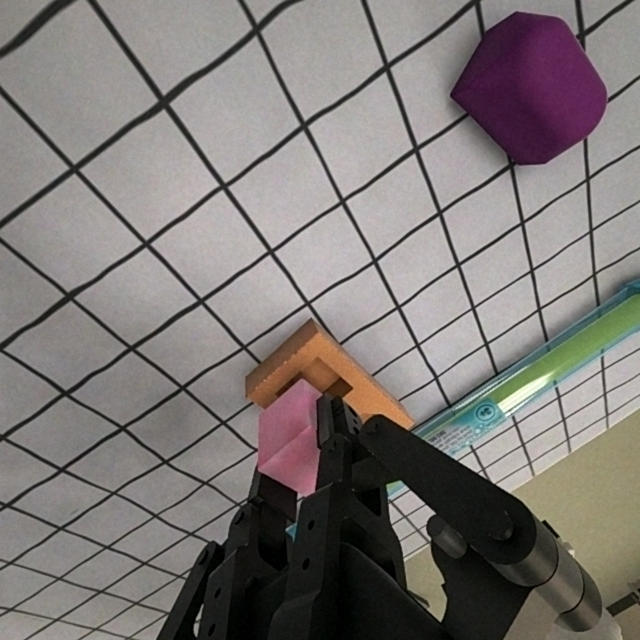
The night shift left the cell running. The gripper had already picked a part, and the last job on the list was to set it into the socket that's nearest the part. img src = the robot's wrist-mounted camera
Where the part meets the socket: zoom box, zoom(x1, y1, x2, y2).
zoom(210, 310, 390, 490)
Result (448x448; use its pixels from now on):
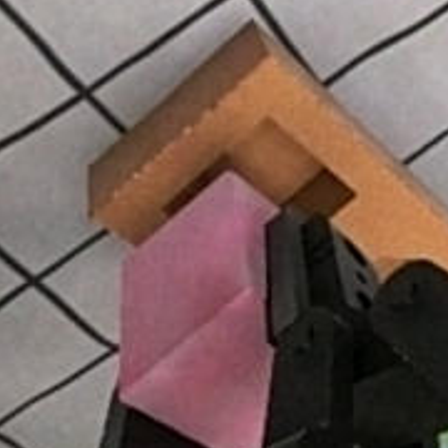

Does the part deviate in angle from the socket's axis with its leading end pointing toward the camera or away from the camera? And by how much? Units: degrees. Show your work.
If it were straight, the part would be seen about 44° from end-on
It's seen about 43° from end-on
Its back end leans 44 - 43 = 1° toward the camera, so its leading end points away from the camera
So: 1 degree away

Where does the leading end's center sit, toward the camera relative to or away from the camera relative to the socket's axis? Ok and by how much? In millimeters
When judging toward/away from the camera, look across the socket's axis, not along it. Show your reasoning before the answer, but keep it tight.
Leading end at (227, 254), socket at (262, 202)
Gap along the axis ≈ 17.1 mm
Pushed straight in, it lands at (215, 206)
Its miss has a component of 10.2 px toward the camera
Scale that way ≈ 3.13 px/mm
Offset = 10.2 / 3.13 = 3.3 mm
So: 3.3 mm toward

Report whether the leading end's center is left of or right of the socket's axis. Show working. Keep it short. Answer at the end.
Leading end at (227, 254), socket at (262, 202)
Gap along the axis ≈ 17.1 mm
Pushed straight in, it lands at (215, 206)
Its miss has a component of 45.7 px left
Scale that way ≈ 4.06 px/mm
Offset = 45.7 / 4.06 = 11.3 mm
So: Left

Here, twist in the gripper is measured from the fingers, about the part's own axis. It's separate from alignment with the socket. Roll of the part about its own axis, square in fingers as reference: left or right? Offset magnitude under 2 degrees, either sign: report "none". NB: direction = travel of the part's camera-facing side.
none

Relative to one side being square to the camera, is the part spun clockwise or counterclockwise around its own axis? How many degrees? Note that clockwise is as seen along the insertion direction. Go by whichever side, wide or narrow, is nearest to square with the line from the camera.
35 degrees counterclockwise

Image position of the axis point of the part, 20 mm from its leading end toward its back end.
(240, 324)

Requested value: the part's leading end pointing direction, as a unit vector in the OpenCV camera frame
[-0.18, -0.43, 0.89]

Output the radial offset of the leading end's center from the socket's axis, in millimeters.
11.7
